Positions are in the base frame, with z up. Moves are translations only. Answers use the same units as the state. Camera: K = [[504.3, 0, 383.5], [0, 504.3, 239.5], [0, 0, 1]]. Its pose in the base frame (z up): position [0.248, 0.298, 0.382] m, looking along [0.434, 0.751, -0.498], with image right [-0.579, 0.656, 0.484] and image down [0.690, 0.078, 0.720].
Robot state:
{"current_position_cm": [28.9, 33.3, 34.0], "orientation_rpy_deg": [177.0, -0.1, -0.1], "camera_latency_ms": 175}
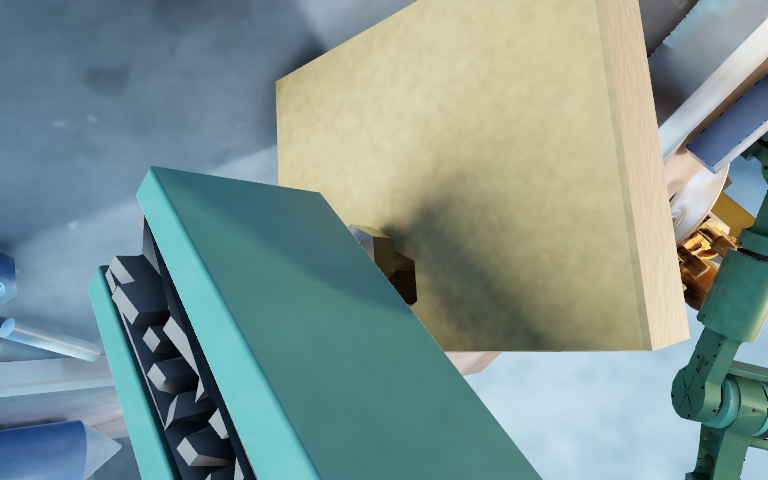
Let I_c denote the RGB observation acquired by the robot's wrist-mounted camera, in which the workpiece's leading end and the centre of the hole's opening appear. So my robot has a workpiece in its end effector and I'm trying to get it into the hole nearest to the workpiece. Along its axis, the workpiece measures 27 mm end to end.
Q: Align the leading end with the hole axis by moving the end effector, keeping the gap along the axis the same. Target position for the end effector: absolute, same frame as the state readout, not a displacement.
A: [29.1, 33.3, 34.4]

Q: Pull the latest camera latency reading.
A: 175 ms
